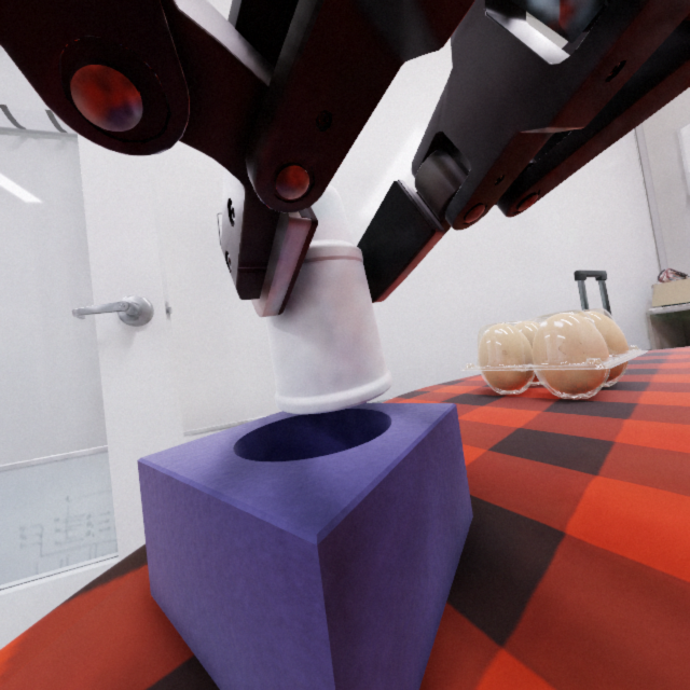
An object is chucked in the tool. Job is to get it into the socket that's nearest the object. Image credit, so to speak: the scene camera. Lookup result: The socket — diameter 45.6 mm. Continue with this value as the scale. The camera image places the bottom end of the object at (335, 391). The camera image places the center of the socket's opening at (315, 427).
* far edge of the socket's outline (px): (316, 411)
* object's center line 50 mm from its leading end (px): (309, 255)
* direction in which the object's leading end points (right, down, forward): [0.18, 0.98, 0.10]
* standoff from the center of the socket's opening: 8 mm
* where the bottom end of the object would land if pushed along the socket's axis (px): (337, 411)
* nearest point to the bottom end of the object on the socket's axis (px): (312, 402)
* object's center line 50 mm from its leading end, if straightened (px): (317, 260)

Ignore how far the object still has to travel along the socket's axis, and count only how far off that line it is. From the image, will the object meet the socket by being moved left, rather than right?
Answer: Yes

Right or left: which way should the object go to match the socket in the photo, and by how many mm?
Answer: Left, 8 mm

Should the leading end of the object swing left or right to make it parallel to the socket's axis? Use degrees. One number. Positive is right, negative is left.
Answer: -3

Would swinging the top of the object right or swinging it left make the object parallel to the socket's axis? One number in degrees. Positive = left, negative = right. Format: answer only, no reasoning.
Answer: -3

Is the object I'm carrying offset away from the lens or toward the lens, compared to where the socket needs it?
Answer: It's offset away from the lens.

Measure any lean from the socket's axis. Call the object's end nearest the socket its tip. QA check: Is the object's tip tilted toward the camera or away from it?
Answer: The tip is tilted 8° away from the camera.

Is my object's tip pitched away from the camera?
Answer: Yes.
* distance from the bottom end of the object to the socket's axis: 19 mm
